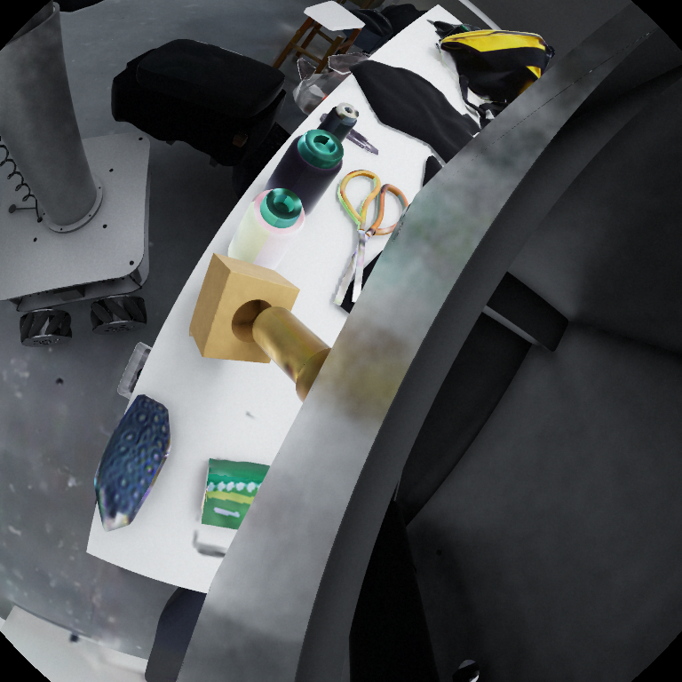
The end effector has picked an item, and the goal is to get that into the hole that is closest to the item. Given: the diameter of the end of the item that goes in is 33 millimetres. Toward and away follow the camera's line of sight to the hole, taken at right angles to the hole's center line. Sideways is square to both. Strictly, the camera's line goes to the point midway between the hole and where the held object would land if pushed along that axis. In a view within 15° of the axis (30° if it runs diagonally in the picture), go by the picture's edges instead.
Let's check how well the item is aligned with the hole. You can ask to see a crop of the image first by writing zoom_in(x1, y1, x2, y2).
zoom_in(220, 260, 370, 410)
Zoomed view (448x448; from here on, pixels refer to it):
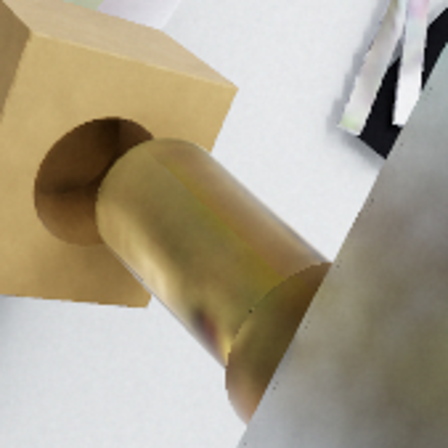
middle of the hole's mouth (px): [100, 183]
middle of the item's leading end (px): [156, 199]
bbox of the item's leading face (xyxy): [94, 135, 216, 259]
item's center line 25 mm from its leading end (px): [201, 243]
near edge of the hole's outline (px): [59, 138]
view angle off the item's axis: 33°
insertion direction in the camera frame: [-0.58, -0.48, 0.65]
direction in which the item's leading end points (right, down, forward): [-0.56, -0.42, 0.71]
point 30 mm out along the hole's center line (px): [151, 243]
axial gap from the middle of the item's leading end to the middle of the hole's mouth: 9 mm
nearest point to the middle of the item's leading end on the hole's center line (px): [114, 200]
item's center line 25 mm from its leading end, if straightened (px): [204, 250]
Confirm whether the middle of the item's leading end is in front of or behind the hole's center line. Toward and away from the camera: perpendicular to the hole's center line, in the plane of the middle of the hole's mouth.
behind
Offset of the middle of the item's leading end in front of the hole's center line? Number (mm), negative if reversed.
-8
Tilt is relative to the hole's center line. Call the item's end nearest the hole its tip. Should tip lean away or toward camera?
toward
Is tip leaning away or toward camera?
away
